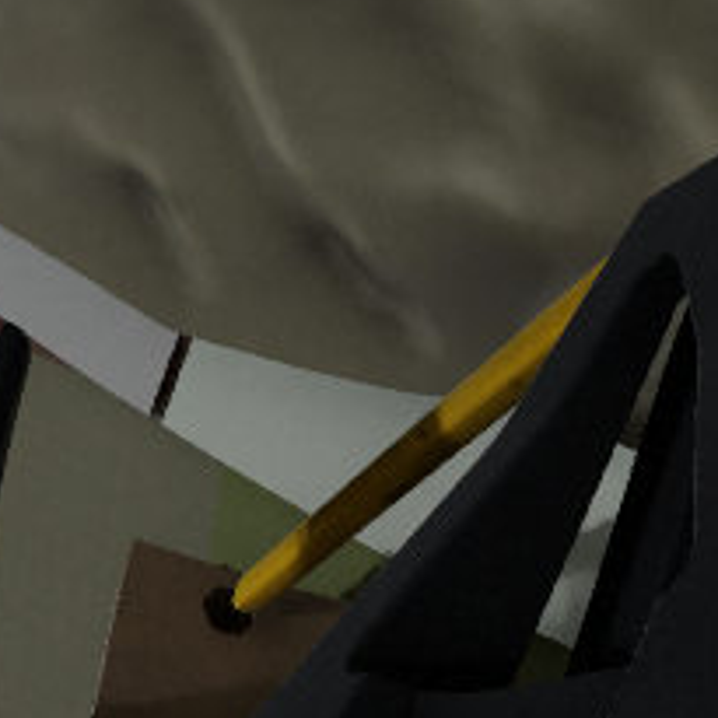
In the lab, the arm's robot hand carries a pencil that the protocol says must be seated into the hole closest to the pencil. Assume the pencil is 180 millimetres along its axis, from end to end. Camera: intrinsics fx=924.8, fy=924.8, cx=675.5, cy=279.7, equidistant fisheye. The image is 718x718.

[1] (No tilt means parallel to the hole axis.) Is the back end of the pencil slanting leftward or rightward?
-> It slants rightward.

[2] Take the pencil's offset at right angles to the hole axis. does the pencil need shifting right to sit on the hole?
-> no

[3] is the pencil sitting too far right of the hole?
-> yes

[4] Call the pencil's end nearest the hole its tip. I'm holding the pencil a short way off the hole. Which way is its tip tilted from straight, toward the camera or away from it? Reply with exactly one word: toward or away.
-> away

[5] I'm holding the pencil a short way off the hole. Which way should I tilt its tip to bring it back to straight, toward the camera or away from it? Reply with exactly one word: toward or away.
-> toward

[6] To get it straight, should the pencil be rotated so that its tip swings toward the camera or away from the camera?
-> Toward the camera

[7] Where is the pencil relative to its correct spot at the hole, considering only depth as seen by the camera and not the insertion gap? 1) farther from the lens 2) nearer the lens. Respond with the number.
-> 1

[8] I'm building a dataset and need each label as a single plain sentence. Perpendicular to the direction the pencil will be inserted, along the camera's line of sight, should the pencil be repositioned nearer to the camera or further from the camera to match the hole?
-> It should be repositioned nearer to the camera.
